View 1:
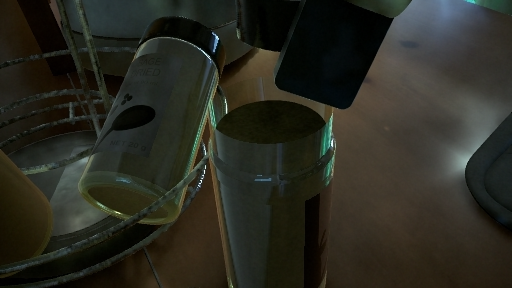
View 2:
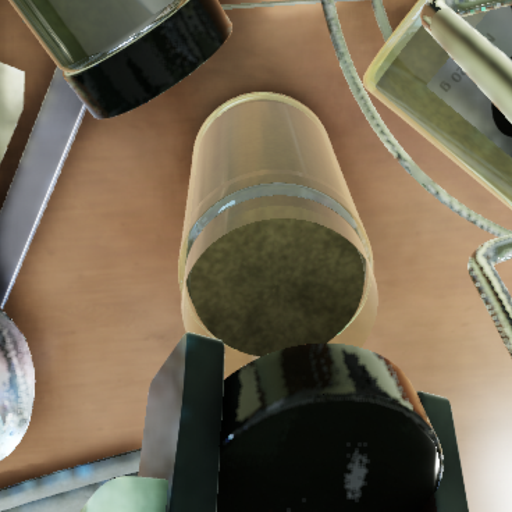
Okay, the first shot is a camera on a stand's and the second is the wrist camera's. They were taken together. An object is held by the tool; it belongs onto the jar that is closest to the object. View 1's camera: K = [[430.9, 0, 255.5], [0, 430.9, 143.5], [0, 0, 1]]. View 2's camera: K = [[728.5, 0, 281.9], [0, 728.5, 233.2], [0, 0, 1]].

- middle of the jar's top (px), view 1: [270, 129]
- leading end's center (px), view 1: [308, 31]
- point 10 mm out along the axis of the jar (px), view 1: [269, 103]
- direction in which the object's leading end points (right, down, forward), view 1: [0.04, 0.87, 0.49]
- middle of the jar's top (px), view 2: [277, 285]
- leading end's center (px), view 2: [306, 435]
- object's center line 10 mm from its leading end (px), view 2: [317, 477]
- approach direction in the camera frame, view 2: [-0.07, -0.43, 0.90]
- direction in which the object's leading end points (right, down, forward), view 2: [-0.18, -0.49, 0.85]
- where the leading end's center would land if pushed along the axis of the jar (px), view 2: [293, 347]
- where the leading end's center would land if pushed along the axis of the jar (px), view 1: [306, 111]
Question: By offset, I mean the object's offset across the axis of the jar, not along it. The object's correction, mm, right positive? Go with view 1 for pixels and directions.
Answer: -12.2 mm
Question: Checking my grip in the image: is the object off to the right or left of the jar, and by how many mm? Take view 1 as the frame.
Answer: Right, 12.2 mm
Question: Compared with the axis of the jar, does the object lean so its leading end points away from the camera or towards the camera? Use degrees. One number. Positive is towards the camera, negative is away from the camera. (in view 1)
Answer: 7
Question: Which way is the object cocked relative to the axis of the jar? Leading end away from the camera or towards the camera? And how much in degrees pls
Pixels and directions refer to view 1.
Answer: towards, 7 degrees
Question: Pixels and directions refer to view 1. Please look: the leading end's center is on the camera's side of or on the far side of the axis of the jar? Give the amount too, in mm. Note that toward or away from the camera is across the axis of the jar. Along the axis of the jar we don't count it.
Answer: far side, 10.8 mm
